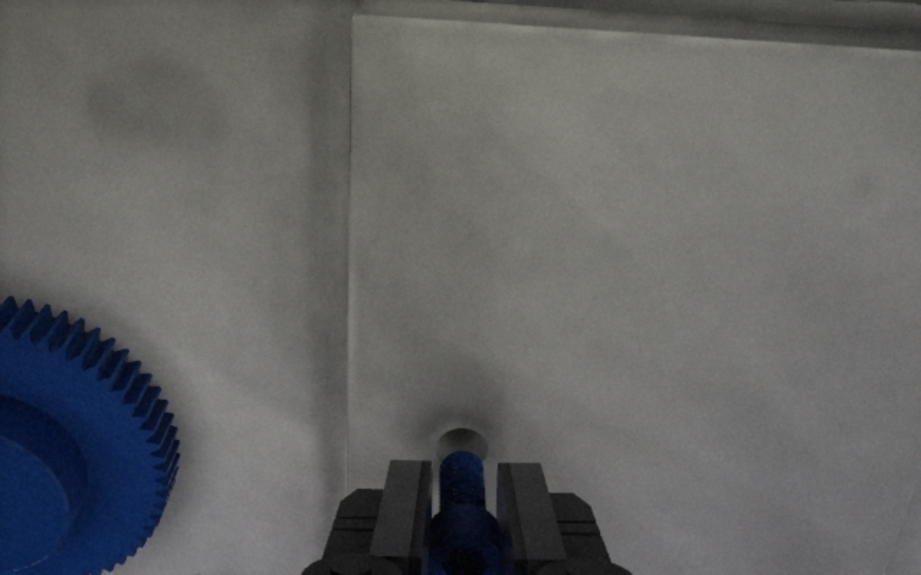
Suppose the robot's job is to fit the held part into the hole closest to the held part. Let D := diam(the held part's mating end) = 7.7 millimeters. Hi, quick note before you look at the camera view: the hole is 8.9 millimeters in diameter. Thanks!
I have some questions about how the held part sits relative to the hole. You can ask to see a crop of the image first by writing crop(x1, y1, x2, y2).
crop(350, 315, 610, 575)
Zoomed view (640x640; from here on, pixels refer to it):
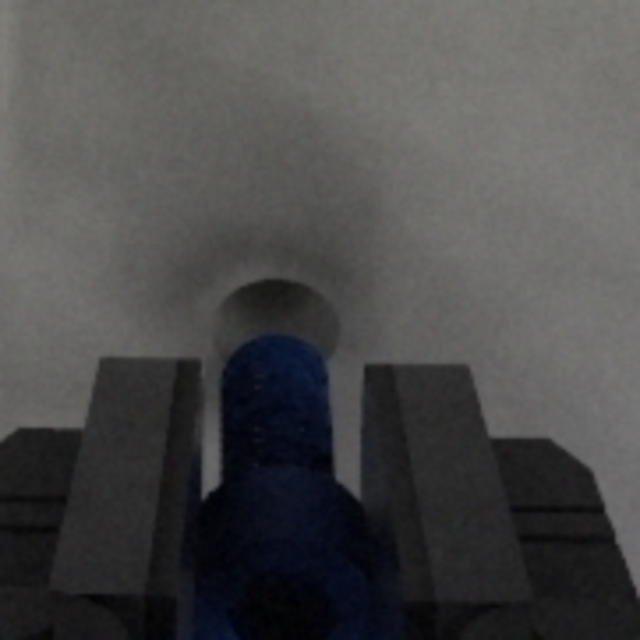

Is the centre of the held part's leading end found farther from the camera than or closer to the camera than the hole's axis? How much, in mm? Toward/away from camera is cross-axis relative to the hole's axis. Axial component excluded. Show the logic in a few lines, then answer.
Leading end at [274, 378], hole at [274, 333]
Gap along the axis ≈ 1.1 mm
Pushed straight in, it lands at [274, 368]
Its miss has a component of 34.9 px farther from the camera
Scale that way ≈ 11.03 px/mm
Offset = 34.9 / 11.03 = 3.2 mm
=> farther, 3.2 mm

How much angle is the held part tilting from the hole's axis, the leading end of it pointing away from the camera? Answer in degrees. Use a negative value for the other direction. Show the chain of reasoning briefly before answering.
If it were straight, the held part would be seen about 39° from end-on
It's seen about 34° from end-on
Its tail end leans 39 - 34 = 5° closer to the camera, so its leading end points farther from the camera
=> 5

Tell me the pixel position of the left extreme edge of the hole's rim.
[212, 334]

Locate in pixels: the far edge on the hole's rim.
[275, 383]

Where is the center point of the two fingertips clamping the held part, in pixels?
[283, 545]

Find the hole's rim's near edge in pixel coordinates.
[274, 282]

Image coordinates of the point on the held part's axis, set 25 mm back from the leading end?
[282, 602]

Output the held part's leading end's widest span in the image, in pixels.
109 px

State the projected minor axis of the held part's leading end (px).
91 px

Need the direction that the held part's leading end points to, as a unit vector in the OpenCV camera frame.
[-0.02, -0.39, 0.92]

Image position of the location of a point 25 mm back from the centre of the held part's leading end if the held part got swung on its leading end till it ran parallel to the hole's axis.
[277, 630]
